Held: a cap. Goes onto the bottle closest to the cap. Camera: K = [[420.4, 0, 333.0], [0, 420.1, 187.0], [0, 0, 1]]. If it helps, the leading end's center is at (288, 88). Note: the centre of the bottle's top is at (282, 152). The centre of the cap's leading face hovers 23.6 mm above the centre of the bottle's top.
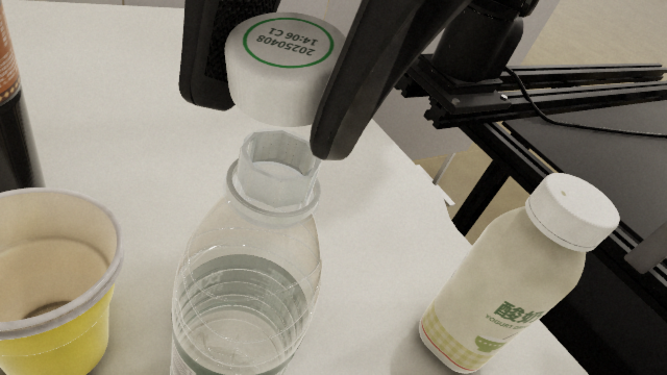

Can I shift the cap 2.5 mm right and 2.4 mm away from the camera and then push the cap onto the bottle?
No. Swing the cap's upper end 10° right and 9° away from the camera, pivoting on its leading end. Then make that move, and push it straight on.

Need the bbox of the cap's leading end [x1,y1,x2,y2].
[229, 55, 345, 128]

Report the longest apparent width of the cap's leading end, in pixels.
116

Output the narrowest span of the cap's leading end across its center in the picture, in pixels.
72

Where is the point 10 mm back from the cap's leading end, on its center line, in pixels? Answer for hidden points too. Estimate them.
(288, 56)

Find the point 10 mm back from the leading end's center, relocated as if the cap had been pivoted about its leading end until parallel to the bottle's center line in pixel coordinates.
(296, 54)

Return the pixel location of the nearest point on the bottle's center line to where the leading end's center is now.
(298, 86)

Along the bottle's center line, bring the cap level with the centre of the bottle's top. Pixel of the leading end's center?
(273, 155)
